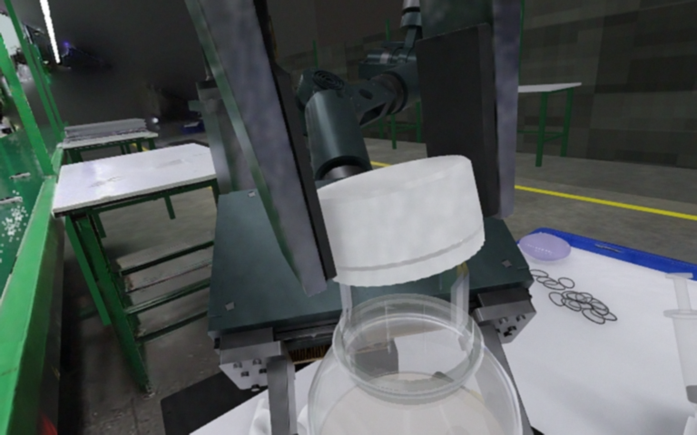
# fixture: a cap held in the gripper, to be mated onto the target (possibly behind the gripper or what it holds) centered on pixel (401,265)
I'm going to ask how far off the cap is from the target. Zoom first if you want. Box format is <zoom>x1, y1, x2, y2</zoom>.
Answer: <zoom>270, 150, 510, 390</zoom>
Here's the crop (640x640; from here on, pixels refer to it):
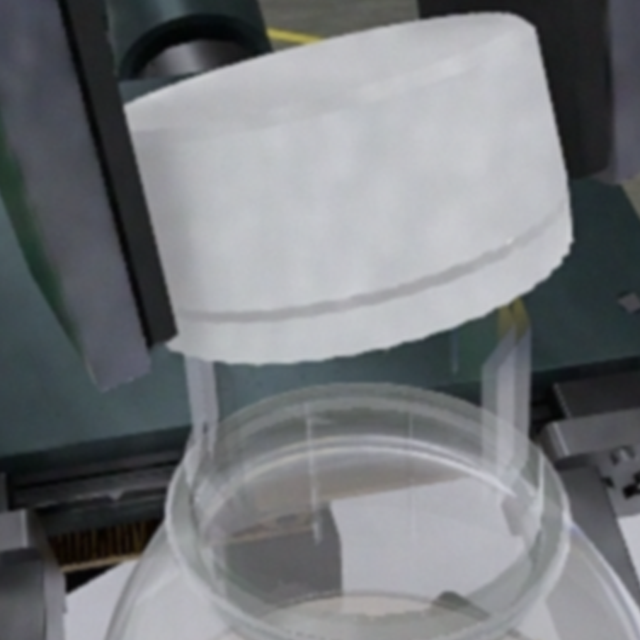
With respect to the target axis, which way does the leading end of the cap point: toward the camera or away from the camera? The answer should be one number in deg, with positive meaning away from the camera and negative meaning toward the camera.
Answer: -7
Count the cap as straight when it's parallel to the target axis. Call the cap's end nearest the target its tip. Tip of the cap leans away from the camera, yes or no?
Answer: No
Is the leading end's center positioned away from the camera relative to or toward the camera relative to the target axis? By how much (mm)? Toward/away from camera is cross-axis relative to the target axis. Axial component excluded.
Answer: toward, 4 mm
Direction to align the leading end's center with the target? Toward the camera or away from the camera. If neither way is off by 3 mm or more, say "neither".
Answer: away
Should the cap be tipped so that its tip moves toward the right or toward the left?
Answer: Its tip should move toward the left.
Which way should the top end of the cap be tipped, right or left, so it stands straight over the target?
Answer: It should be tipped right.
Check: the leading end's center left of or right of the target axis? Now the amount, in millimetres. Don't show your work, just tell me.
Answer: 0 mm
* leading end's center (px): (350, 265)
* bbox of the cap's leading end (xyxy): [146, 193, 574, 364]
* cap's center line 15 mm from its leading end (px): (312, 106)
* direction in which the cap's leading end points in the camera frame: [0.26, 0.94, 0.21]
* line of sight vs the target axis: 61°
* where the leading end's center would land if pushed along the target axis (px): (354, 331)
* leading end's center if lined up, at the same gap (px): (347, 245)
